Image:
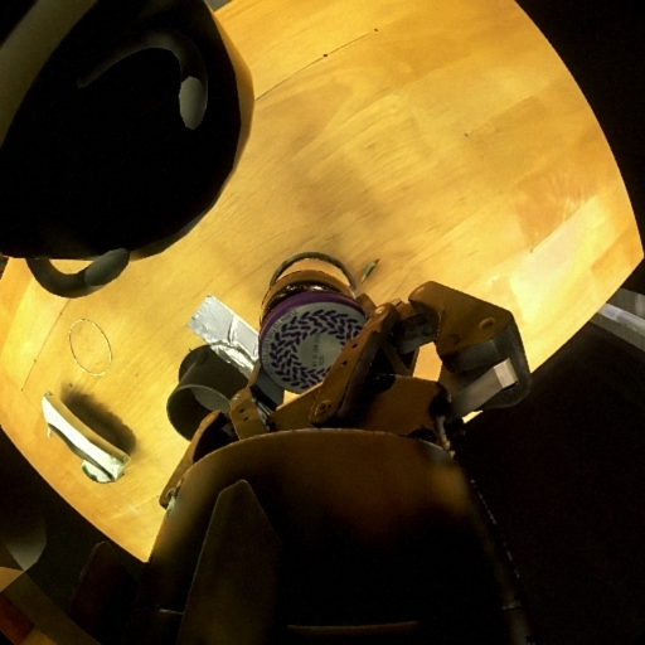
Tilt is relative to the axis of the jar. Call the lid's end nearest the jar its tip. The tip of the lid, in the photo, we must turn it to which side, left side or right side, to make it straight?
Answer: right
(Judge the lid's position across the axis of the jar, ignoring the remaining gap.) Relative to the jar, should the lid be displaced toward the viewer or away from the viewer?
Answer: Away from the viewer
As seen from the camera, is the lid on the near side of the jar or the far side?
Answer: near
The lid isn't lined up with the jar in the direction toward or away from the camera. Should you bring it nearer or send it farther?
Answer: Farther
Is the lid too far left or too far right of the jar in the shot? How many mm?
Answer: Right, 6 mm
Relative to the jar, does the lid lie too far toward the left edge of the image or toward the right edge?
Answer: It lies too far toward the right edge.
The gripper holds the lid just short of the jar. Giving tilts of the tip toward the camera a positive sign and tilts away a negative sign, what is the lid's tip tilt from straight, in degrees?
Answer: +13.4°
